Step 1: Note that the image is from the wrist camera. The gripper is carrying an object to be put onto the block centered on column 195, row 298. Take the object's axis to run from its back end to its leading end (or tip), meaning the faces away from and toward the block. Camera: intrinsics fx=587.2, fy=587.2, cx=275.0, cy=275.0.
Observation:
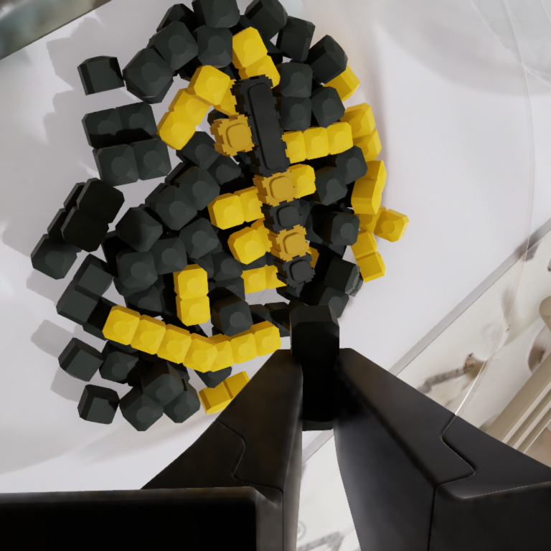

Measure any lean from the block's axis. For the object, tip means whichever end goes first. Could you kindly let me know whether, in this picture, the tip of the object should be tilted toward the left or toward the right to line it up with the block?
The tip should be tilted toward the left.
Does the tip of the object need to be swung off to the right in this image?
No.
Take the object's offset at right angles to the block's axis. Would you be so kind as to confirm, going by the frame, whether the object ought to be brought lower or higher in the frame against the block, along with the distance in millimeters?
Higher, 1.5 mm
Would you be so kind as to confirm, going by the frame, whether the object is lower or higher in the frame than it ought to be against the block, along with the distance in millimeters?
Lower, 1.5 mm
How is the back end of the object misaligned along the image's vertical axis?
Tilted down
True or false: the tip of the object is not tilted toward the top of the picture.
False
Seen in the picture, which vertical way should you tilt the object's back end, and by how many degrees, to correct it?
Up, 8°
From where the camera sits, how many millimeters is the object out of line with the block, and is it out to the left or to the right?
10.8 mm, to the right
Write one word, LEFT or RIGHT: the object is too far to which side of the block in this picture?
RIGHT
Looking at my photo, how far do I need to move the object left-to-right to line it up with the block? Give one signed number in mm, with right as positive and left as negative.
-10.8 mm
